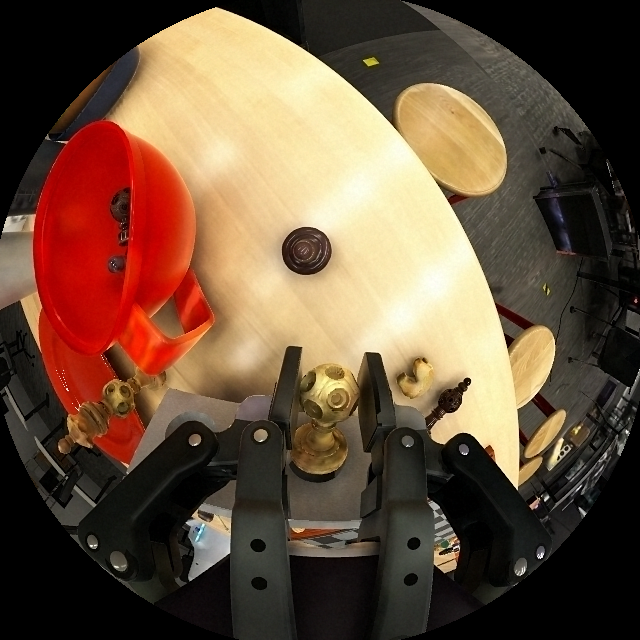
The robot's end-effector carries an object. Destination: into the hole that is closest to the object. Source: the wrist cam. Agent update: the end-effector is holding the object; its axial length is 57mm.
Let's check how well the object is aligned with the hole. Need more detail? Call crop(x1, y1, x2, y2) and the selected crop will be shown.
crop(190, 330, 390, 530)
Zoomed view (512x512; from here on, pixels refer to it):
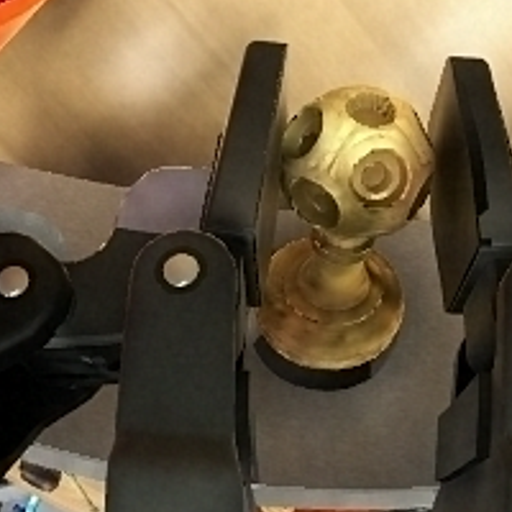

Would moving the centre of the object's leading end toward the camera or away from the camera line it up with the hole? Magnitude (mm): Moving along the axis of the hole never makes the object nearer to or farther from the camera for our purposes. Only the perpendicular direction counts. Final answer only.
Toward, 0.4 mm

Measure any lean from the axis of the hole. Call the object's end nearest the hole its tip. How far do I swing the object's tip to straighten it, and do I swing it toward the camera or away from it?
7.2°, away from the camera

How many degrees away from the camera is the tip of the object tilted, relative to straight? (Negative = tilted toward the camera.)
-7.2°

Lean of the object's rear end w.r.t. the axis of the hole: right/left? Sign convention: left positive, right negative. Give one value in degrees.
2.7

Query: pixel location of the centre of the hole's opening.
(324, 320)

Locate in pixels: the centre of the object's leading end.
(327, 310)

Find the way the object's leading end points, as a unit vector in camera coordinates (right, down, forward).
[-0.12, 0.91, 0.41]

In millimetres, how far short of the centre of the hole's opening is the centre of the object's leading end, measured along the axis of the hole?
4.7 mm

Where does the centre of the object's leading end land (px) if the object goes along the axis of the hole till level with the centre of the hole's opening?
(324, 319)
